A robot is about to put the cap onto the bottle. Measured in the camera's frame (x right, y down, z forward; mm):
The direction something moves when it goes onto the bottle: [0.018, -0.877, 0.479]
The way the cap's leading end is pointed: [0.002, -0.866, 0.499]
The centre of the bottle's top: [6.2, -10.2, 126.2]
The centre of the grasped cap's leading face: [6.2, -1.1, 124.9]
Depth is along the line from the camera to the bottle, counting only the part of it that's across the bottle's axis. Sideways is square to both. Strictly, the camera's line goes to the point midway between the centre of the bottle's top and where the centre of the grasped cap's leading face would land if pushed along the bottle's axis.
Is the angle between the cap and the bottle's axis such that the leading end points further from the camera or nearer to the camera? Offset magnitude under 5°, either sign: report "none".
none
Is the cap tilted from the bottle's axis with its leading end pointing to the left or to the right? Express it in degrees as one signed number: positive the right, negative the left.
-1
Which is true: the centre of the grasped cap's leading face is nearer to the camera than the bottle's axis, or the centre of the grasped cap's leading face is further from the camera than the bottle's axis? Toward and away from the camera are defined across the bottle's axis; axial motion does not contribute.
Further
